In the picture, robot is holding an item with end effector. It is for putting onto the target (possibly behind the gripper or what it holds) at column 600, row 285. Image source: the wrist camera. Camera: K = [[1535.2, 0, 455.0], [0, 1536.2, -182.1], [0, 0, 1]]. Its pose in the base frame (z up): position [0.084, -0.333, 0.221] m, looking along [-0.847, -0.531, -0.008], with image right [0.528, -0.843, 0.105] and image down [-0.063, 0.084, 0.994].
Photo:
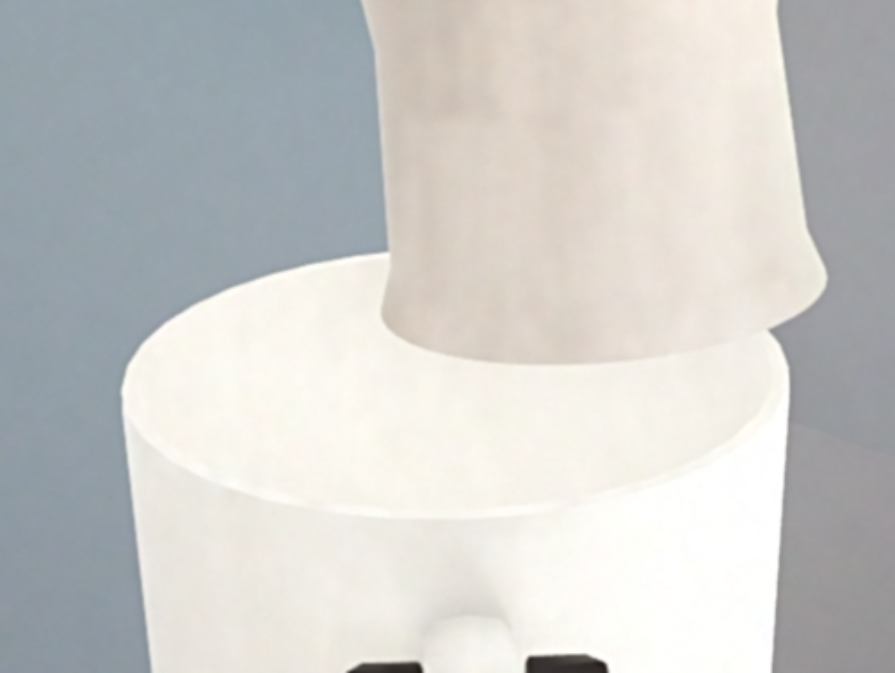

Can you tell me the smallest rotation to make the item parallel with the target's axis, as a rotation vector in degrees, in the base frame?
[2, 5, 0]
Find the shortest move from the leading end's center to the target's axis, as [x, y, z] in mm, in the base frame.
[10.7, -18.3, 0.0]
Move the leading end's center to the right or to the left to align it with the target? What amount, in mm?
21 mm right
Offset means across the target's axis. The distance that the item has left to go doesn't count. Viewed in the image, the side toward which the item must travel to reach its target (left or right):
Right
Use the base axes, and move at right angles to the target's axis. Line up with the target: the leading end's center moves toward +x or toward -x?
+x
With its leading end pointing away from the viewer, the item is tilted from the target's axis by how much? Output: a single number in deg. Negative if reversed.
-3.2
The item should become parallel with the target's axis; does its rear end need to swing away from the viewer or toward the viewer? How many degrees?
3.2 deg toward
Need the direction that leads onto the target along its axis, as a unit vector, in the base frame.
[0.00, 0.00, -1.00]
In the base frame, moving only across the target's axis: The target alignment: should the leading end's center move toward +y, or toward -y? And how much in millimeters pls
18 mm -y
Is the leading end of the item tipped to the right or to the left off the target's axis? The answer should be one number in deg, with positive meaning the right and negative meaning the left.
+4.7
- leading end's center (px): (455, 355)
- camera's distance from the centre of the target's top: 22.6 cm
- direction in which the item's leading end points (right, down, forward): [-0.02, -1.00, -0.05]
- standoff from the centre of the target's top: 7 mm
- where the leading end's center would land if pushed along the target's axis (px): (449, 302)
